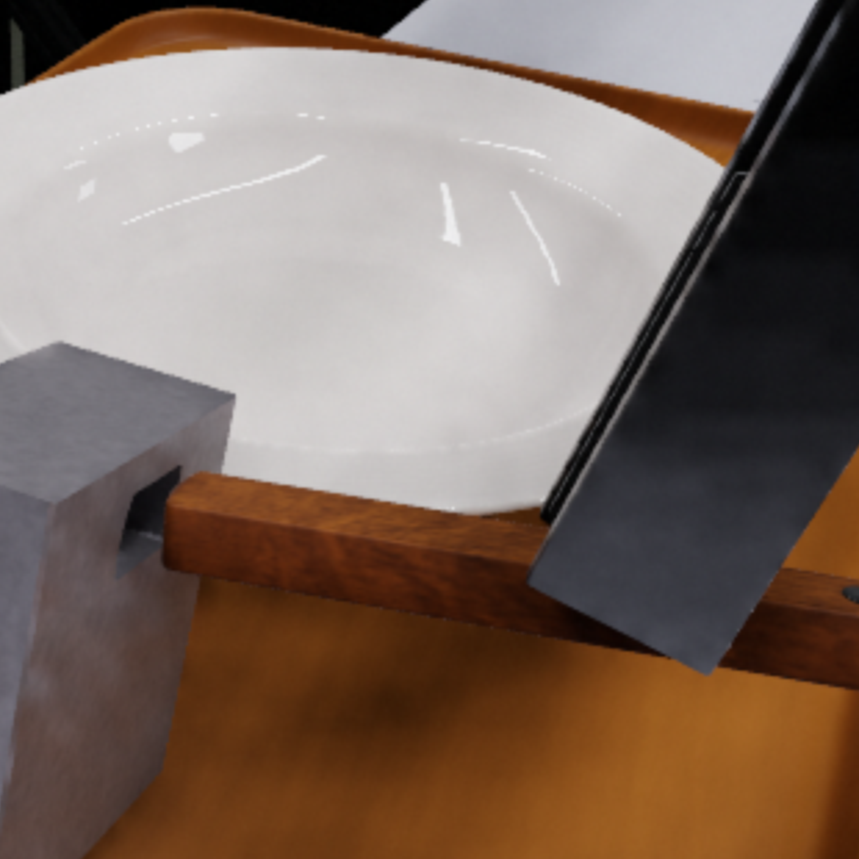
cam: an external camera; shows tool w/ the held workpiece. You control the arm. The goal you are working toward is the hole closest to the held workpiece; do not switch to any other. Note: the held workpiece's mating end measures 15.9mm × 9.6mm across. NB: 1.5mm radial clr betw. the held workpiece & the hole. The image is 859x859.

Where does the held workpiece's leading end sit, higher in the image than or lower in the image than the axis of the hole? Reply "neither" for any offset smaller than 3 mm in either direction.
neither
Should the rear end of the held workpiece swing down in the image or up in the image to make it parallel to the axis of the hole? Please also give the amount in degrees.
down, 9°
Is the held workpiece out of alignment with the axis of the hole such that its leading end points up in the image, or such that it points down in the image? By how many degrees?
down, 9°
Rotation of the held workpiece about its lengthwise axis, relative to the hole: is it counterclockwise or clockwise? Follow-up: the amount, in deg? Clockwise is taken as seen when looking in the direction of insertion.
counterclockwise, 2°
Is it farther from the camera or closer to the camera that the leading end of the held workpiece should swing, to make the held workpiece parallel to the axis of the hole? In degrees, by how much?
farther, 4°
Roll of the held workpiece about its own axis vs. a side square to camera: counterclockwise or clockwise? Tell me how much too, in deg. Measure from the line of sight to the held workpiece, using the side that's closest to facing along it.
counterclockwise, 23°
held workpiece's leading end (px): (171, 517)
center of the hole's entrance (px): (148, 521)
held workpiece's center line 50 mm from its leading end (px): (540, 581)
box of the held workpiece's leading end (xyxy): [153, 467, 188, 569]
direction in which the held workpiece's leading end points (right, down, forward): [-0.95, -0.13, 0.29]
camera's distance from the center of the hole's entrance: 20.8 cm
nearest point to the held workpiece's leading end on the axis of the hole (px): (170, 528)
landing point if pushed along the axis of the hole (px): (149, 510)
